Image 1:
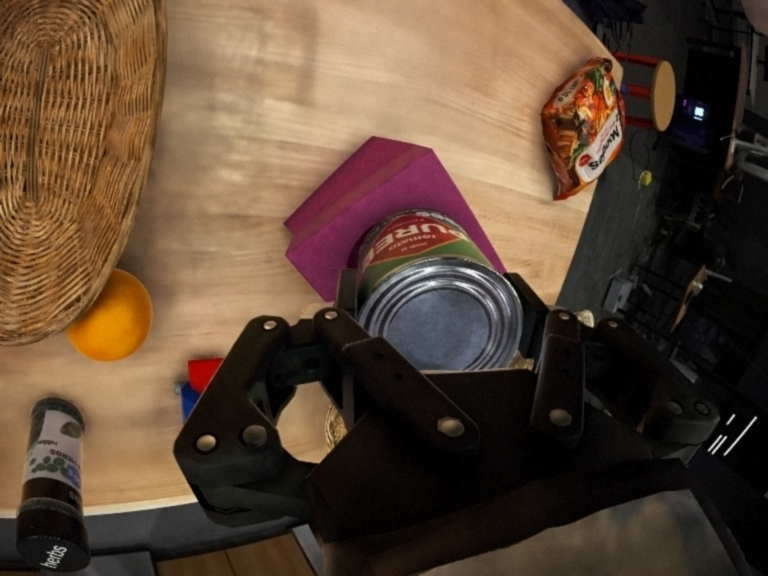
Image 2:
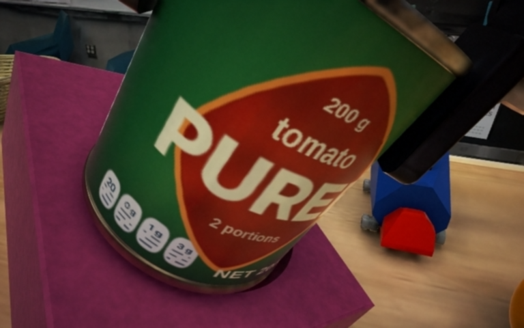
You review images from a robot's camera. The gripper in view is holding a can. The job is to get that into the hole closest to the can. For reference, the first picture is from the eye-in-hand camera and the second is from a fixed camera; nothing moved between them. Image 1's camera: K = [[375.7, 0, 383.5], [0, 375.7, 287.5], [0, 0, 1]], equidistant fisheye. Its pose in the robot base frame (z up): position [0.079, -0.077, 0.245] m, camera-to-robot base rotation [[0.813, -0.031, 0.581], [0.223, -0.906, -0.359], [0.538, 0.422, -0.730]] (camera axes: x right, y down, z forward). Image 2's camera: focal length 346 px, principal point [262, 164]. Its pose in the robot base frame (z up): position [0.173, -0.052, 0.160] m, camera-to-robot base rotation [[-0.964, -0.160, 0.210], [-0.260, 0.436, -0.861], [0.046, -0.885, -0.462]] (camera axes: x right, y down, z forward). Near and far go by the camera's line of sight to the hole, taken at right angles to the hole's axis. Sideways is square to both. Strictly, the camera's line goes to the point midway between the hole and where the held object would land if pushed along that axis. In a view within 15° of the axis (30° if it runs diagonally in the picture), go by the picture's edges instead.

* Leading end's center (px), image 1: [416, 265]
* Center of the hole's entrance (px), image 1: [407, 273]
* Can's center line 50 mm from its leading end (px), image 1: [430, 308]
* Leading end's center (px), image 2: [193, 199]
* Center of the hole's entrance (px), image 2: [206, 199]
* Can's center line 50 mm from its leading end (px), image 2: [280, 69]
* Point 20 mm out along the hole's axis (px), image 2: [232, 156]
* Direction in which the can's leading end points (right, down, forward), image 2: [-0.53, 0.71, 0.46]
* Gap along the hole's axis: 2.7 mm
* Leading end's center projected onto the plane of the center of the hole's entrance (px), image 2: [190, 204]
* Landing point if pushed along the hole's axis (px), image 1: [415, 264]
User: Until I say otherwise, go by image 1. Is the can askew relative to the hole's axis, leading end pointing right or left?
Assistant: Right
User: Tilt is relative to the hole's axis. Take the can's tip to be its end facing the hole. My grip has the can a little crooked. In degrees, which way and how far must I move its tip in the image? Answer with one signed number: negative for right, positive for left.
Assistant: 3°
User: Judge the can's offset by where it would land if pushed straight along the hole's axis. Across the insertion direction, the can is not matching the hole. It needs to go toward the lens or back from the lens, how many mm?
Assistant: Back from the lens, 3.2 mm.
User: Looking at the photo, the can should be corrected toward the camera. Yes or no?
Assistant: No
